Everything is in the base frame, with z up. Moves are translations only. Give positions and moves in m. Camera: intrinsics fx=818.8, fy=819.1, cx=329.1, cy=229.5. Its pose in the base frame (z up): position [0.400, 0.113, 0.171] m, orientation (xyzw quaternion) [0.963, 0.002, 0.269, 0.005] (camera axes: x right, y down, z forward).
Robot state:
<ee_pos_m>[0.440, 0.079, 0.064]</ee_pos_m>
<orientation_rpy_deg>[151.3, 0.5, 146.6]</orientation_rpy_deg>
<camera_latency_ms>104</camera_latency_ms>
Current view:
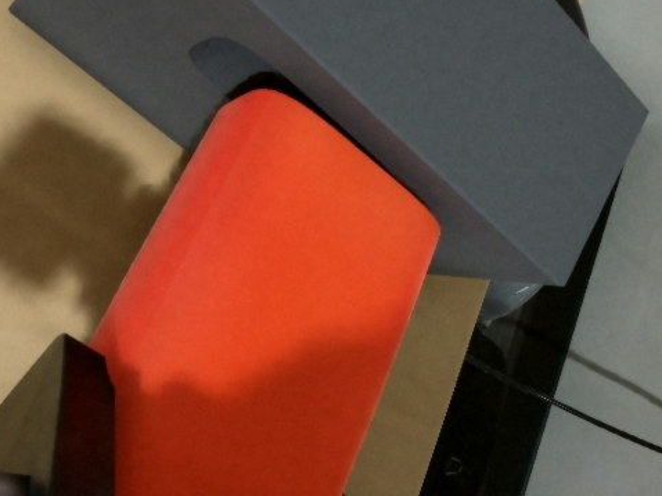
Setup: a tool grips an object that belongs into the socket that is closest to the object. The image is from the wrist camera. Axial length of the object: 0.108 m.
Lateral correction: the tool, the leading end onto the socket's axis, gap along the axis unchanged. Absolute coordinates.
[0.434, 0.083, 0.059]
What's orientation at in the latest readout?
[151.3, 0.5, 146.6]
